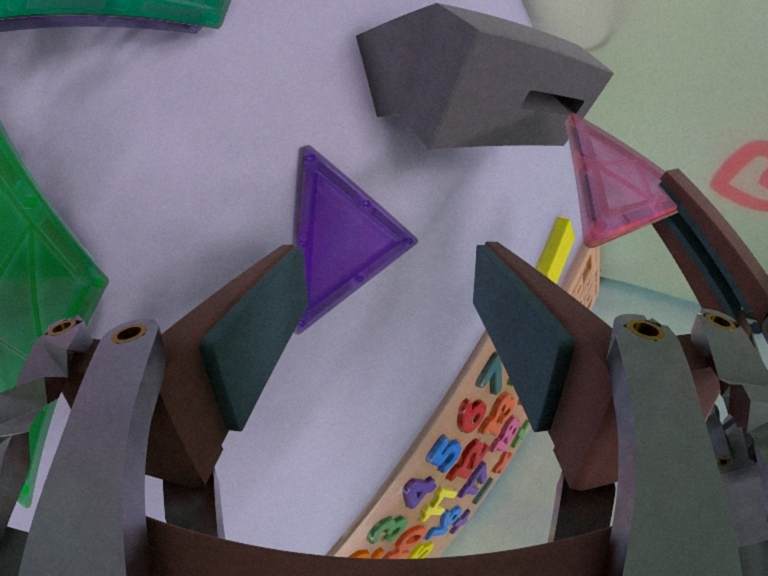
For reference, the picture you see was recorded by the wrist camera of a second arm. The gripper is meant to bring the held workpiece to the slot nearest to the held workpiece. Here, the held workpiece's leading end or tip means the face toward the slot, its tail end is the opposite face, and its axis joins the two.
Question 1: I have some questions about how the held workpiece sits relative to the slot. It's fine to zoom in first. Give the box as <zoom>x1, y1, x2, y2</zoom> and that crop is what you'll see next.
<zoom>410, 30, 660, 280</zoom>
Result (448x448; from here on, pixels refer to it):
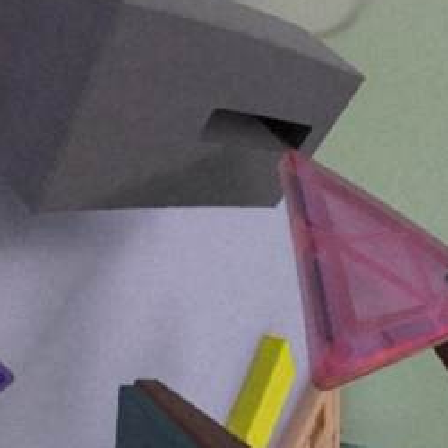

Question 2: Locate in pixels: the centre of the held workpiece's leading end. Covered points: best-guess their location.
[284, 157]

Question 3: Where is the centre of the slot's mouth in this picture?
[260, 132]

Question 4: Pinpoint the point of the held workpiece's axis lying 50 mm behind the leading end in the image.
[444, 323]

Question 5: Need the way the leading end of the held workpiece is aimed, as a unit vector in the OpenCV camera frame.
[-0.42, -0.81, 0.42]

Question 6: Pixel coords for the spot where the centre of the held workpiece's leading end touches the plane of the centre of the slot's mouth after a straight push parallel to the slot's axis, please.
[256, 129]

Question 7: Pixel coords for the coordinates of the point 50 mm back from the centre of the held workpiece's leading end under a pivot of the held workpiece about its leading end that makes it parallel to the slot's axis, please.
[434, 333]

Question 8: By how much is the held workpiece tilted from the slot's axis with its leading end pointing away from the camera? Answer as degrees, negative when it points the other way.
1

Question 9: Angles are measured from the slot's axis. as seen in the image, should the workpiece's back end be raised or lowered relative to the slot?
it should be lowered.

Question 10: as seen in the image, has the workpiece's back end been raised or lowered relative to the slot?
it's been raised.

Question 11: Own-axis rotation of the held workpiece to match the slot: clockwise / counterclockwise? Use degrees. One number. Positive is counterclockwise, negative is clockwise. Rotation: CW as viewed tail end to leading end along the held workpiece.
-1

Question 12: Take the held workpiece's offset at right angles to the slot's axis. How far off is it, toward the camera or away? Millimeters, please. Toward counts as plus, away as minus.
+2 mm

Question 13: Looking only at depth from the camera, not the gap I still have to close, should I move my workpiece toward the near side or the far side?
Toward the far side.

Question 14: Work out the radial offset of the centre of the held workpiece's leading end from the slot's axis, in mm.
2 mm
